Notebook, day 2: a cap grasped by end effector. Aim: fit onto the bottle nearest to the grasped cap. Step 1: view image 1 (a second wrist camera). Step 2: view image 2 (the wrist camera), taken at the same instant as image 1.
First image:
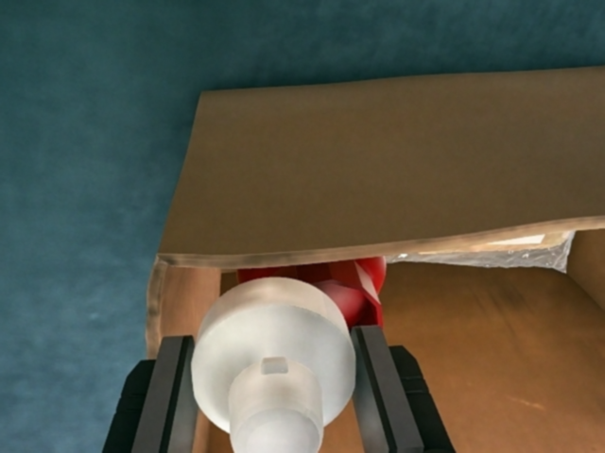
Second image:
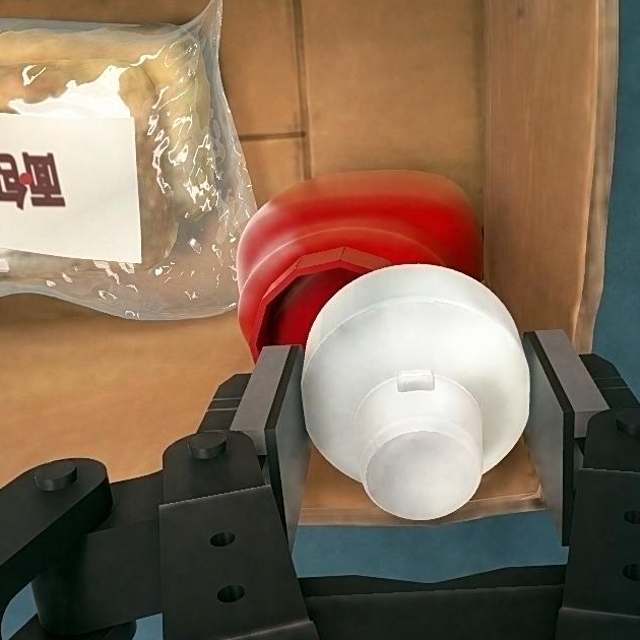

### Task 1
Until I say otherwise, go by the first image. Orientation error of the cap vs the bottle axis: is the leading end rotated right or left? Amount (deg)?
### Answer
Right, 0.3°

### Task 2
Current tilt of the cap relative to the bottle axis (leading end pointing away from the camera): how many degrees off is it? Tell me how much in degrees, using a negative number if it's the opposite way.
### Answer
11.8

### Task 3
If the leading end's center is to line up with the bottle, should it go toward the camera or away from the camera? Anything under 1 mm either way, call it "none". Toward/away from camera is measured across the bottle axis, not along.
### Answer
Away
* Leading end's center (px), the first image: (273, 344)
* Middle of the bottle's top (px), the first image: (323, 328)
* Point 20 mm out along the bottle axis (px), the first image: (335, 383)
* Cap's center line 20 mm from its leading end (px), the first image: (275, 392)
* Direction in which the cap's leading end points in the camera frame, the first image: [-0.08, -0.34, 0.94]
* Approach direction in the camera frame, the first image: [-0.11, -0.52, 0.85]
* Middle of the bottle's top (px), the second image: (338, 347)
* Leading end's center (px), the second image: (413, 361)
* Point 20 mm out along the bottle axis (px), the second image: (328, 382)
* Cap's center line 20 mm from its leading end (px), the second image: (417, 420)
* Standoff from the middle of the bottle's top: 6.2 mm
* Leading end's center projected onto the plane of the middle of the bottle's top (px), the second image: (413, 351)
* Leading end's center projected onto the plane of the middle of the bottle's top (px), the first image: (272, 328)

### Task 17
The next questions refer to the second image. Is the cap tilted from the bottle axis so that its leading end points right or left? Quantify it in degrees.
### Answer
Left, 3.7°

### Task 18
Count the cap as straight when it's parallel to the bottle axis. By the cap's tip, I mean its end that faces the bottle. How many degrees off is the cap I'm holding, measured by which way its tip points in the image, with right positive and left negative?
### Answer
-3.7°
